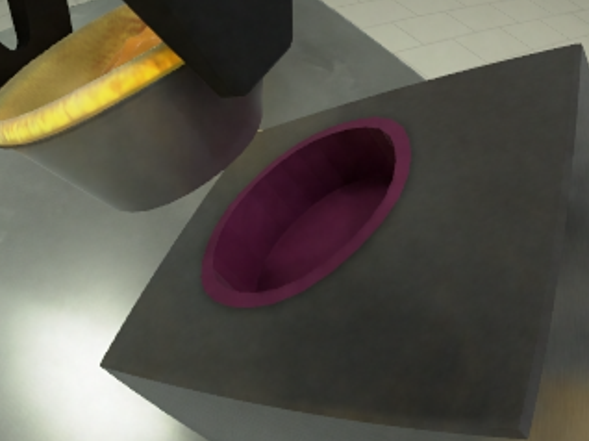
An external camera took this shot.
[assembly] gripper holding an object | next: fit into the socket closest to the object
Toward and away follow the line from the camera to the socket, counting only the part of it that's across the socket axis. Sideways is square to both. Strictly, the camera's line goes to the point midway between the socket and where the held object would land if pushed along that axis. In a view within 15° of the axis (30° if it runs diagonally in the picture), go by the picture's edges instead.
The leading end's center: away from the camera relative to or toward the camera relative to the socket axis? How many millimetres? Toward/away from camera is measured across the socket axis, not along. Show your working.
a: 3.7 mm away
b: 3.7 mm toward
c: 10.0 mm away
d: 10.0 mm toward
Leading end at (184, 153), socket at (299, 201)
Gap along the axis ≈ 24.0 mm
Pushed straight in, it lands at (265, 244)
Its miss has a component of 8.9 px toward the camera
Scale that way ≈ 2.38 px/mm
Offset = 8.9 / 2.38 = 3.7 mm
=> b
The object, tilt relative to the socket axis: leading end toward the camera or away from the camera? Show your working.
If it were straight, the object would be seen about 75° from end-on
It's seen about 66° from end-on
Its tail end leans 75 - 66 = 9° toward the camera, so its leading end points away from the camera
=> Away
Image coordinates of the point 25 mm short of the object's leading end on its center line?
(116, 27)
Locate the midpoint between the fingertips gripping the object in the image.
(138, 95)
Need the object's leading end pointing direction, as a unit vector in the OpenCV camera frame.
[0.25, 0.71, 0.66]
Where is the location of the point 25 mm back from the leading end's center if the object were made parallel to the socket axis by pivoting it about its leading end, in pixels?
(92, 42)
